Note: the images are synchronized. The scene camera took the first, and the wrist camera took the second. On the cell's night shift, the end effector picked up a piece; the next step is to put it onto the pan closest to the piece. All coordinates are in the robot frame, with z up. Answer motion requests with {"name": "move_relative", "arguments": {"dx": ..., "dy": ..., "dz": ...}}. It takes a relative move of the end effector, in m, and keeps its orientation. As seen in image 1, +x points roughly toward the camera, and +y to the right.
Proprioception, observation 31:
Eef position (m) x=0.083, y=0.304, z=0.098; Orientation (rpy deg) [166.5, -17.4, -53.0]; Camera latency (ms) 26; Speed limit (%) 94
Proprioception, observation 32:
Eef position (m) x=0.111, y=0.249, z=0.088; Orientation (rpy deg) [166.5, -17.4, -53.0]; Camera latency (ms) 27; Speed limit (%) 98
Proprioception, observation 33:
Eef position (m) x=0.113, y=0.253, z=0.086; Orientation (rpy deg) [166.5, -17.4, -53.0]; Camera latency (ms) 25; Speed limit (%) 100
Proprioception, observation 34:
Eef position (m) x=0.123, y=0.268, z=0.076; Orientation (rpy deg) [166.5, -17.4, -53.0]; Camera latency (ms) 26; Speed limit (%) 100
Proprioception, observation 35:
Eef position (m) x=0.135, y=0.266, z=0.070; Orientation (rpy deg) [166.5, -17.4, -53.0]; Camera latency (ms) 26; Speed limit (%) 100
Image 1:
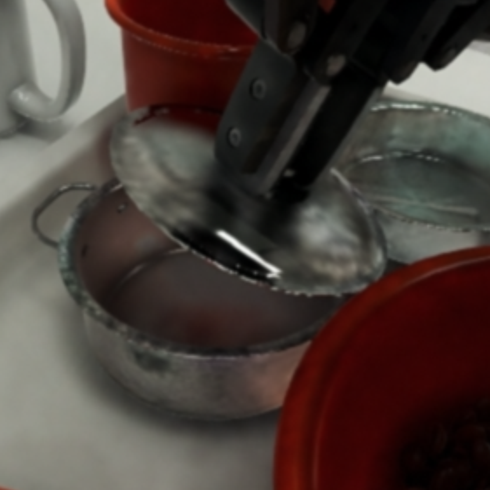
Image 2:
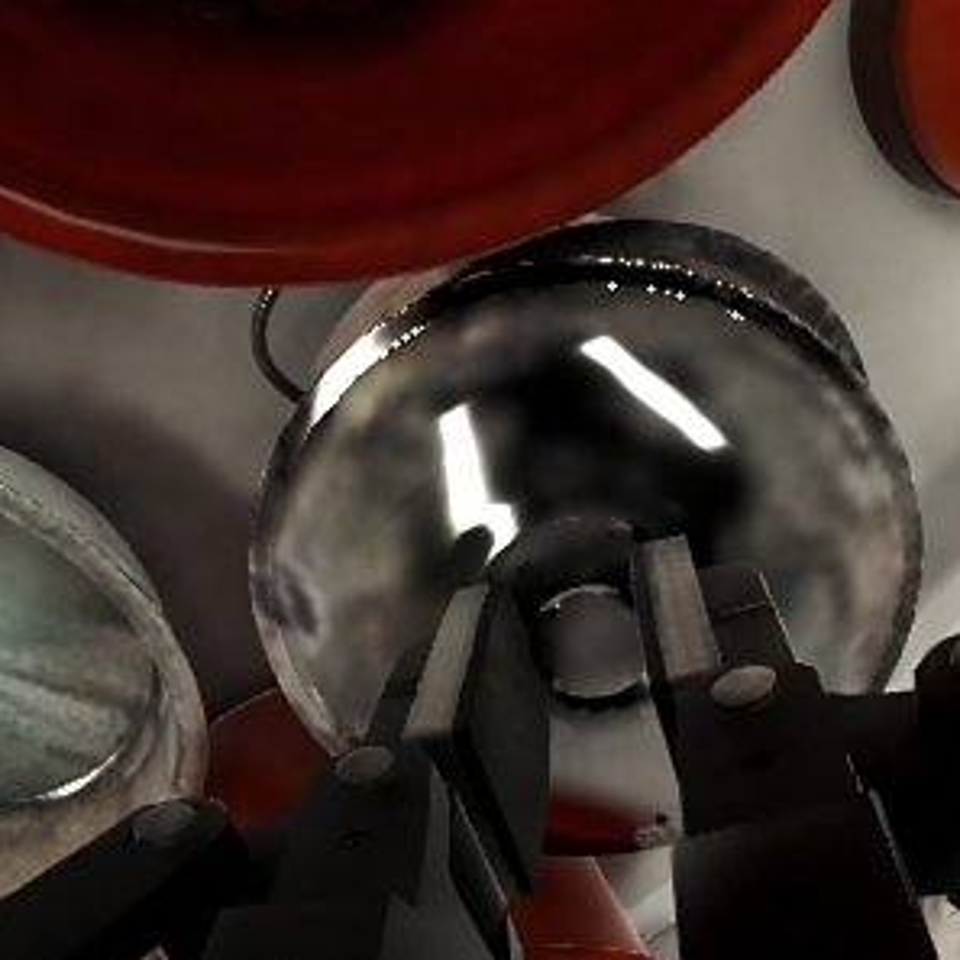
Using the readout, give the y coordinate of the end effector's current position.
0.266
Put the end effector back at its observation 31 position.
{"name": "move_relative", "arguments": {"dx": -0.052, "dy": 0.038, "dz": 0.028}}
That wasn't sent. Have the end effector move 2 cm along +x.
{"name": "move_relative", "arguments": {"dx": 0.020, "dy": 0.000, "dz": 0.000}}
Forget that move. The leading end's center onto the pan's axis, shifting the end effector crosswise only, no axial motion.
{"name": "move_relative", "arguments": {"dx": 0.001, "dy": -0.011, "dz": 0.000}}
